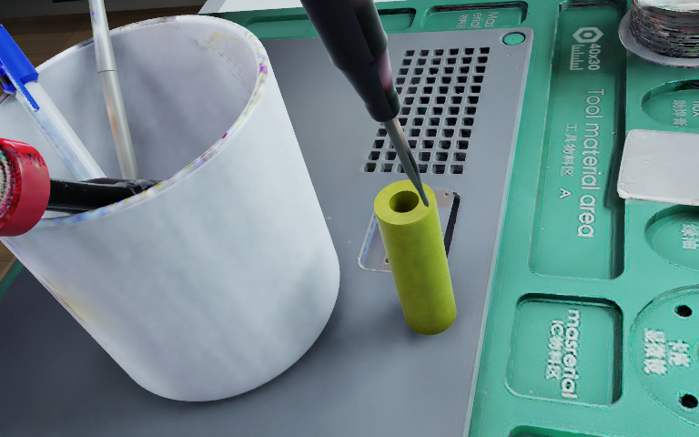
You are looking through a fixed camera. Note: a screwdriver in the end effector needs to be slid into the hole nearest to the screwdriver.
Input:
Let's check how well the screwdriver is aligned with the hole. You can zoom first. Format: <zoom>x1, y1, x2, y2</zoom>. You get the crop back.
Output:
<zoom>350, 90, 510, 250</zoom>
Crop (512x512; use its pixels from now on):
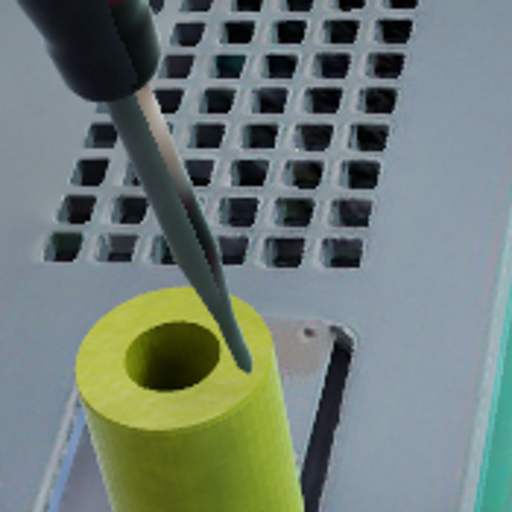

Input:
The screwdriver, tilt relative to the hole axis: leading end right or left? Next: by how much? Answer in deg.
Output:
Right, 8.0 degrees

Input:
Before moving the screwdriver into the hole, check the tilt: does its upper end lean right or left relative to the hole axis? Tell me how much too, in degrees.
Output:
Left, 8.0 degrees

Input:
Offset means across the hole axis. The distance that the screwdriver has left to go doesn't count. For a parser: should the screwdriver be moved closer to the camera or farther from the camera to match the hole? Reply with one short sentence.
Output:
It should be moved farther from the camera.

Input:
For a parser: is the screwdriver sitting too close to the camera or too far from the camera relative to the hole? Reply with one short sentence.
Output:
It is too close to the camera.

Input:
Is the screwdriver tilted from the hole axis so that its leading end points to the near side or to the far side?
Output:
Far side

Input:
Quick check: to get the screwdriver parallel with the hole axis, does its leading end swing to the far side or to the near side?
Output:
Near side
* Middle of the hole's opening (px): x=172, y=356
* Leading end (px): x=248, y=372
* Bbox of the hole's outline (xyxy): [124, 321, 220, 392]
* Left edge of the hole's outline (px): x=124, y=366
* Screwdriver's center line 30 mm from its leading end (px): x=135, y=113
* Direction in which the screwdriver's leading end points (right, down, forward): [0.35, 0.59, 0.73]
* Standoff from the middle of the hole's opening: 0.001 m
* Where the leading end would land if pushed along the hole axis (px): x=250, y=379
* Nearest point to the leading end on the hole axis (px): x=170, y=348
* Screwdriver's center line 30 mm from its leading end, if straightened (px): x=189, y=80
